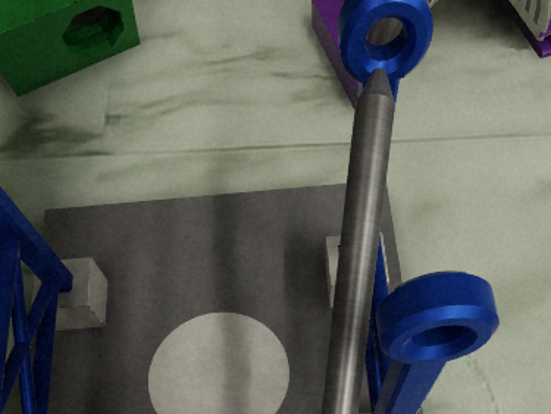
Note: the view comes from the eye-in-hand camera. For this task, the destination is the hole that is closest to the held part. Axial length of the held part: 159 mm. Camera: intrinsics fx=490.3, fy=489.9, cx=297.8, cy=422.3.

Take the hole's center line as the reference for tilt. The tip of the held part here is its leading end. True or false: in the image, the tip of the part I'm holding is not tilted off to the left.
True
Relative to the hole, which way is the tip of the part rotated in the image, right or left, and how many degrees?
Right, 17 degrees
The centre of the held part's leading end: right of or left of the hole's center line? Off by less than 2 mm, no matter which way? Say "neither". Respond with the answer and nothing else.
left
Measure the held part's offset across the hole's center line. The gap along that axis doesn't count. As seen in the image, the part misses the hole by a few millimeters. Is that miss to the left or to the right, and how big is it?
To the left, 3.4 mm
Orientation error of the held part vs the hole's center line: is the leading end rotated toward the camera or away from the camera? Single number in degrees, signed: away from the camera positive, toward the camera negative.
-22
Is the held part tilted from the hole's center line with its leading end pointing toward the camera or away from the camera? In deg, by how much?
toward, 22 degrees
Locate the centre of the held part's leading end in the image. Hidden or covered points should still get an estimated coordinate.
(379, 71)
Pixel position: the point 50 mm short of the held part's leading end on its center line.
(359, 244)
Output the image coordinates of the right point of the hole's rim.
(414, 35)
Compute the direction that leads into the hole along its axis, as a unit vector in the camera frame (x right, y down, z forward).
[-0.07, -0.95, 0.31]
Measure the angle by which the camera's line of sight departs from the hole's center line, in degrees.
37 degrees
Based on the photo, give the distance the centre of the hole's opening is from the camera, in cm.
18.9 cm
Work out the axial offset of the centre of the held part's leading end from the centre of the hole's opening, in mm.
9.0 mm
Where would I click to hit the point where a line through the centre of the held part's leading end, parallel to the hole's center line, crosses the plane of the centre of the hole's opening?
(375, 49)
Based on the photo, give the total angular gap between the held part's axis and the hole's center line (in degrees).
28 degrees
